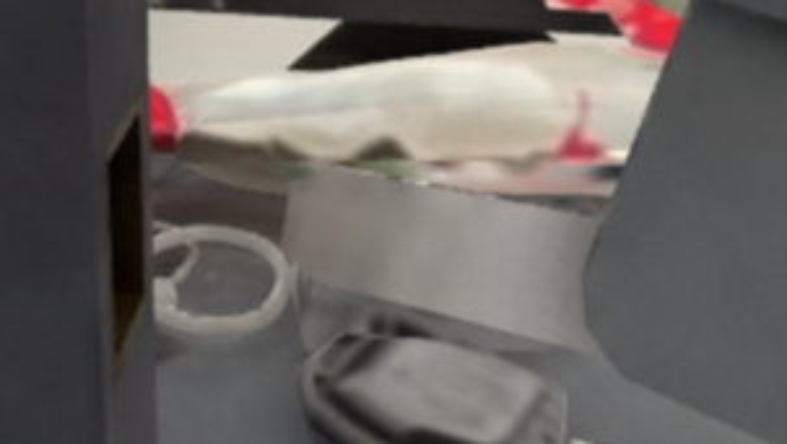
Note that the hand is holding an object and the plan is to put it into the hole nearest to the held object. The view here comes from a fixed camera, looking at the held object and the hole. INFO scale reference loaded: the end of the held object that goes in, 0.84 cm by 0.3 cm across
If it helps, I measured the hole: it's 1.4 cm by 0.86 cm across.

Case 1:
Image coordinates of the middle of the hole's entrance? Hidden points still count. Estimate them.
x=127, y=234
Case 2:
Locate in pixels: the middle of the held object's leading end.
x=291, y=215
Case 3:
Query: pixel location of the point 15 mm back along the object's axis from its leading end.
x=494, y=260
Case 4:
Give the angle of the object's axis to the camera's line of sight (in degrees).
64.3°
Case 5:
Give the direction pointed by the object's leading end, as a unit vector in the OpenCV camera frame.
[-0.88, -0.20, 0.43]
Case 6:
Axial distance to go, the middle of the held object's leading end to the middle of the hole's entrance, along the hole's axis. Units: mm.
10.1 mm
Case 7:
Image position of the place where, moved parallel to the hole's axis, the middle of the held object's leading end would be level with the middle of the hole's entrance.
x=150, y=204
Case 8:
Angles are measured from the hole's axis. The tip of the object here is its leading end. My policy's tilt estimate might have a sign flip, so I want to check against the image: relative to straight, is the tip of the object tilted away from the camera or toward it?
The tip is tilted away from the camera.
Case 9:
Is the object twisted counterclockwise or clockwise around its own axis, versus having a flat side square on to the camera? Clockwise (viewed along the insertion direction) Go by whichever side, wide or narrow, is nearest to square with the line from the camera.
Counterclockwise
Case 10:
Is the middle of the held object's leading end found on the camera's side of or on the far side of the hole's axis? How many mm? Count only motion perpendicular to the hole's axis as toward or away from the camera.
Far side, 6.9 mm
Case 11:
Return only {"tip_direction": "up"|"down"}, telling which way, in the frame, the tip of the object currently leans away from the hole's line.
{"tip_direction": "up"}
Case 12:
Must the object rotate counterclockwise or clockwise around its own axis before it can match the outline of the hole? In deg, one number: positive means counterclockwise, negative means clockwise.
+20.6
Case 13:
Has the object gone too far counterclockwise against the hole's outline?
No
